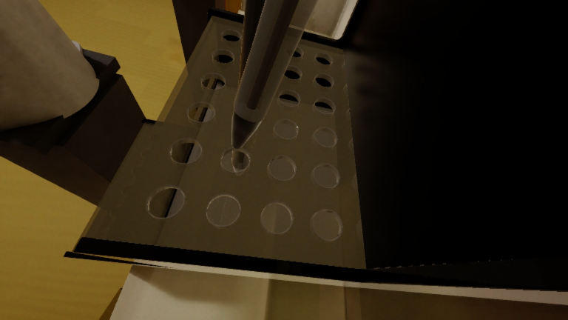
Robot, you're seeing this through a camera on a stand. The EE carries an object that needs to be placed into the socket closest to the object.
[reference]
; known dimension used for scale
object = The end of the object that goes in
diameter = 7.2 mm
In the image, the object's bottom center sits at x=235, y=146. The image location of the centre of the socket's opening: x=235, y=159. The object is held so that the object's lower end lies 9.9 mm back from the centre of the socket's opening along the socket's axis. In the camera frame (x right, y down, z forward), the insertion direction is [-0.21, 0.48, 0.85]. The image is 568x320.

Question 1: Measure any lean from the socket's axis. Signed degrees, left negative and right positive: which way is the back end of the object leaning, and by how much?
+14°
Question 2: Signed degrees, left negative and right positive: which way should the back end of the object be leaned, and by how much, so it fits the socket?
-14°
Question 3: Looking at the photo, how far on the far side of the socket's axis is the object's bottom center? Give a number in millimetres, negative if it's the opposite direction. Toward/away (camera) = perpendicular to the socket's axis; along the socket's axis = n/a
0
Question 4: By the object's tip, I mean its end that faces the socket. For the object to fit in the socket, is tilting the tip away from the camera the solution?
Yes
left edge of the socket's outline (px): x=221, y=158
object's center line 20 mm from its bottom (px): x=254, y=98
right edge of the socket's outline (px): x=249, y=159
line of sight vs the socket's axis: 29 degrees
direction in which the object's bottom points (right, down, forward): [-0.41, 0.68, 0.60]
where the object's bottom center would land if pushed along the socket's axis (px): x=235, y=160
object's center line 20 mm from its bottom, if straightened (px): x=237, y=108
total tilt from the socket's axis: 22 degrees
